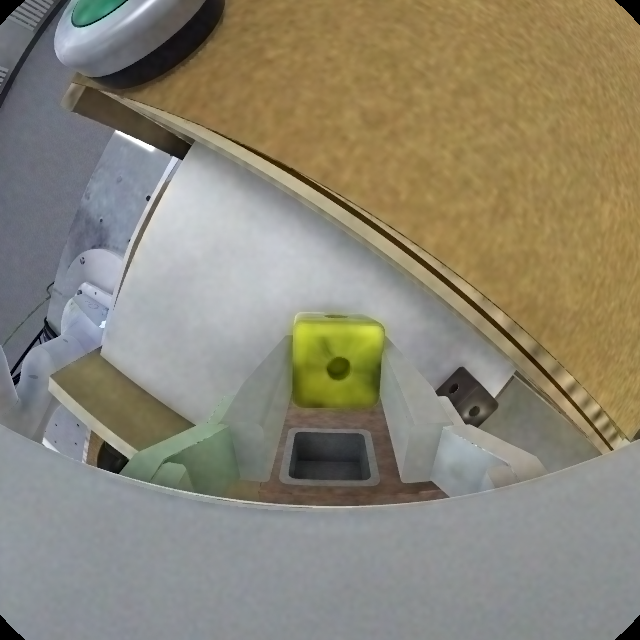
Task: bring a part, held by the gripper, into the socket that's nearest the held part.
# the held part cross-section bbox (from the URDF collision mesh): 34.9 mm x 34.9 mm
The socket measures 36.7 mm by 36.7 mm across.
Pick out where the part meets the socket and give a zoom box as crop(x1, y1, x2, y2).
crop(230, 280, 470, 520)
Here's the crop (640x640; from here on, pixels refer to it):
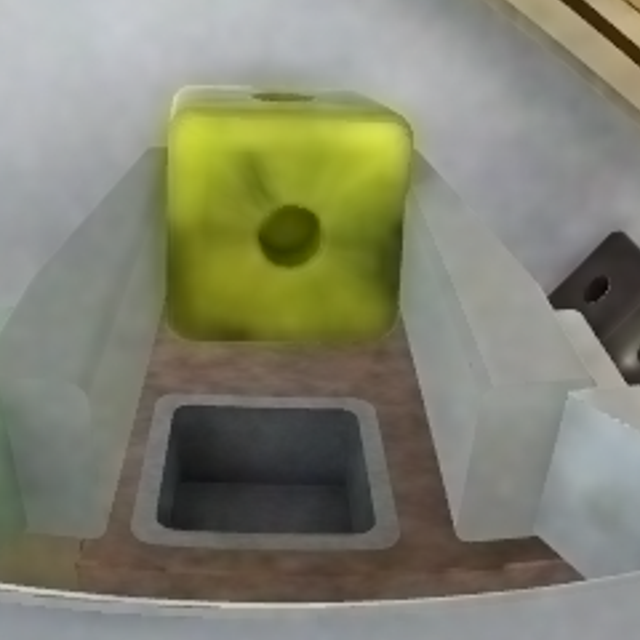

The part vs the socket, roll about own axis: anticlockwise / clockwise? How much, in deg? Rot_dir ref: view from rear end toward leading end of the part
anticlockwise, 5 degrees

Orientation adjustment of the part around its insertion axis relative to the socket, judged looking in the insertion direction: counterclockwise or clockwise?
clockwise

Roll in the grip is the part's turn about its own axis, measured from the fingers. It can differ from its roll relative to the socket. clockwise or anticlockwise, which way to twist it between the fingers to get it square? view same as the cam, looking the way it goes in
clockwise

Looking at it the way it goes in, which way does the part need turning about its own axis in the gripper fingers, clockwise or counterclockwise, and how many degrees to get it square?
6° clockwise

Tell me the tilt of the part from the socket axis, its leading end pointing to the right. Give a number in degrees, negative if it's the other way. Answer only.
0

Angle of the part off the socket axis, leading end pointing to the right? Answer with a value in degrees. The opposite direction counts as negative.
0

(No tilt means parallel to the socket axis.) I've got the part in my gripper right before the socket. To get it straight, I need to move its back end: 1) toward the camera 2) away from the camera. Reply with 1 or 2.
1

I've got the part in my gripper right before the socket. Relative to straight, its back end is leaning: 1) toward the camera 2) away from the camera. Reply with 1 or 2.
2

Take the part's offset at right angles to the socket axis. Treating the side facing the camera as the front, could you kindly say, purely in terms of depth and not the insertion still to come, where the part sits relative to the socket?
Behind it

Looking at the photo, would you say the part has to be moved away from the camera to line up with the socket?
No

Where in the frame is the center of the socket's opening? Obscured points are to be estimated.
(265, 464)

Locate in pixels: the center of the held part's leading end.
(272, 306)

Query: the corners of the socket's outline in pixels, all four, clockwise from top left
(174, 403), (356, 408), (377, 533), (153, 528)

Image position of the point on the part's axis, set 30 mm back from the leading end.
(281, 128)

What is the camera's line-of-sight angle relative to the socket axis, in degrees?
50 degrees

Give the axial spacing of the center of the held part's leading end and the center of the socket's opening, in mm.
32 mm

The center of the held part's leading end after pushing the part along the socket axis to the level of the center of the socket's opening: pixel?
(265, 454)

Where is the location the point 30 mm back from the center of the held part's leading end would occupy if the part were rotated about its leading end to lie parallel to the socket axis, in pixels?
(280, 133)
